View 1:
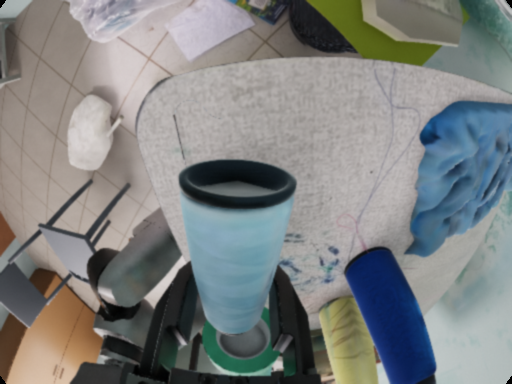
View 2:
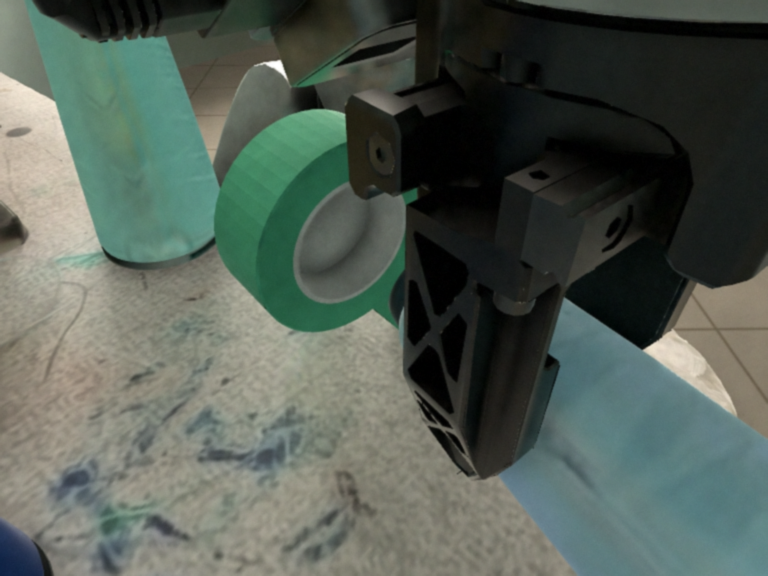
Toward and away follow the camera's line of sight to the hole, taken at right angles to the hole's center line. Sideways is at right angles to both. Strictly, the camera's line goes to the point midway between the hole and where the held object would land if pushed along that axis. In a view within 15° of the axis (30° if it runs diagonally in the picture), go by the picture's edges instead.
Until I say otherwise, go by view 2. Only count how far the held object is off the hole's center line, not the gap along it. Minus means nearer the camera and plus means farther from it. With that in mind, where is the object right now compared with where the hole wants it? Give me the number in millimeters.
+7 mm
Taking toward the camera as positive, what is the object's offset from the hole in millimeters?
-7 mm
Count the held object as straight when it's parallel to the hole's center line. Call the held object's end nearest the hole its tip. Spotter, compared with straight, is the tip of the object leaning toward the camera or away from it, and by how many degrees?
Toward the camera, 6°
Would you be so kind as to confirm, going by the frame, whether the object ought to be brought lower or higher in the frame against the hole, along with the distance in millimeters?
Lower, 4 mm
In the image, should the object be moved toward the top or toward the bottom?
Bottom
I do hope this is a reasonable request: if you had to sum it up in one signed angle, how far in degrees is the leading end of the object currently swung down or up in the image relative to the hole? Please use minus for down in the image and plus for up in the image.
+7°
